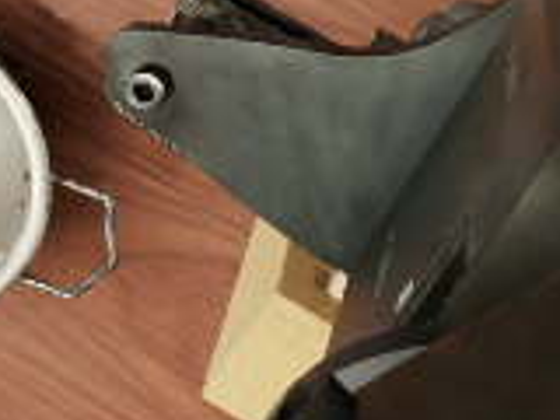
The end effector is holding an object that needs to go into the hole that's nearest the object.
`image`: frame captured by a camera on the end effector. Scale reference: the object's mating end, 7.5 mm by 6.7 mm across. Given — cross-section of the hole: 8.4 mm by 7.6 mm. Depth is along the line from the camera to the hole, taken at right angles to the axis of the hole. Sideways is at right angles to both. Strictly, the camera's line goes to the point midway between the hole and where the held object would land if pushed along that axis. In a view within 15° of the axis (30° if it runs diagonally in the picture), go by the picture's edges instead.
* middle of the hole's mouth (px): (331,284)
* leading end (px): (343,294)
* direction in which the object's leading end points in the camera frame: [-0.46, 0.78, 0.43]
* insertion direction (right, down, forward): [-0.52, 0.80, 0.29]
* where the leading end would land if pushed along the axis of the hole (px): (338,300)
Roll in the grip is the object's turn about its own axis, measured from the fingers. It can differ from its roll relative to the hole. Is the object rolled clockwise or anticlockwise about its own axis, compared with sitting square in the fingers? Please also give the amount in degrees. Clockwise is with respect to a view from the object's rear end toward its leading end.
Can't tell exactly from this view: probably between 11 degrees clockwise and 32 degrees anticlockwise. I'd look again from closer, or from another side.
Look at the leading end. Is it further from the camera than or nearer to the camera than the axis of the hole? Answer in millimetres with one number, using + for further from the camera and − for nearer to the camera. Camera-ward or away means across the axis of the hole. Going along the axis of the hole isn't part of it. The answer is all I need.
-3.1
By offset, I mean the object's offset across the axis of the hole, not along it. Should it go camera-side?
No.
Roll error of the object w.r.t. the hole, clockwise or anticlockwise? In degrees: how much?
Hard to tell from this view: probably between 15 degrees clockwise and 28 degrees anticlockwise. A closer look or another angle would help.
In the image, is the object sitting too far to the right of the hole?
Yes
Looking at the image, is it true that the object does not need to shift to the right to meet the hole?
Yes
